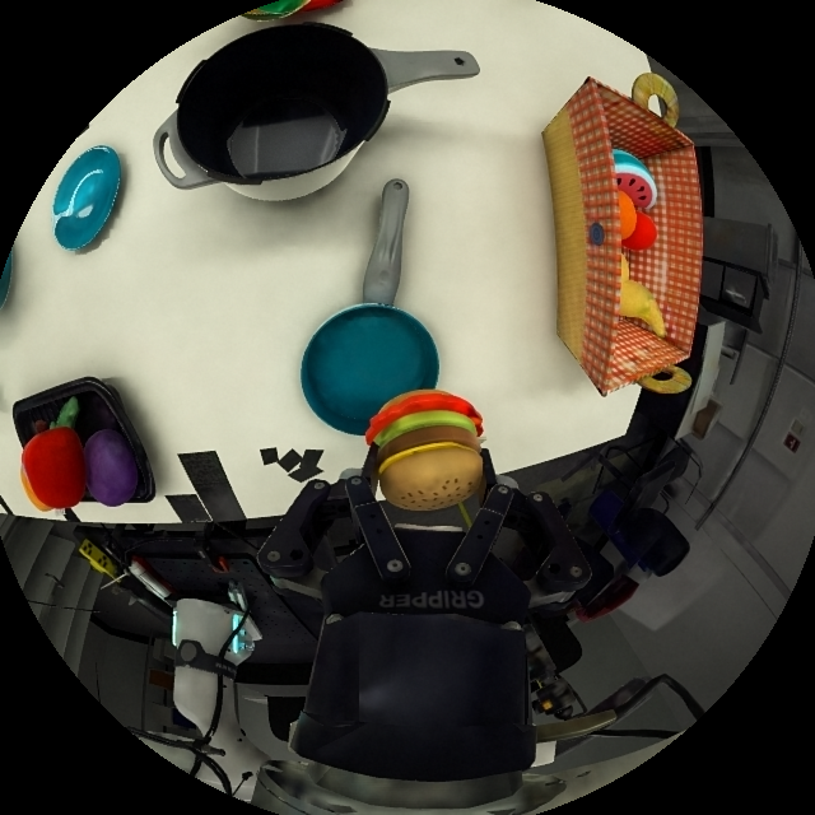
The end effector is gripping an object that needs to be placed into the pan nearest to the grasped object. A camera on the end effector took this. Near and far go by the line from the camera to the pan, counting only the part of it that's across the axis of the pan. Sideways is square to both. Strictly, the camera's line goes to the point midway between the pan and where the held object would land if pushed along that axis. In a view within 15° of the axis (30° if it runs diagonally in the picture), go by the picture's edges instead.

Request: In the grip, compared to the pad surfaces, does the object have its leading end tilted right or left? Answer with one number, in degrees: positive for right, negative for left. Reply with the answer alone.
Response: -13

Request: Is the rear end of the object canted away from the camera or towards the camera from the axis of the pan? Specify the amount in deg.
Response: away, 21 degrees

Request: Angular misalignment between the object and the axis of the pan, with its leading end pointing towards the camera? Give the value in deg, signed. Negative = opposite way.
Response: 21

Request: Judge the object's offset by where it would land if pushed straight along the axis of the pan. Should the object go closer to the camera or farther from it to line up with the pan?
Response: Closer

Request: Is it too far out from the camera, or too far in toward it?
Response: Too far out from the camera, 21.5 mm.

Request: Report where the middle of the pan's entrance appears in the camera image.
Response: (372, 375)

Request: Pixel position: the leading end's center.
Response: (419, 414)

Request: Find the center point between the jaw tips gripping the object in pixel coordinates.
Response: (430, 452)

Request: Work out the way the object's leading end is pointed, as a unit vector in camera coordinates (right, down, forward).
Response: [-0.14, -0.80, 0.59]

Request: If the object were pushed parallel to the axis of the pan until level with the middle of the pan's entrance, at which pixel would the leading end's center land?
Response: (403, 386)
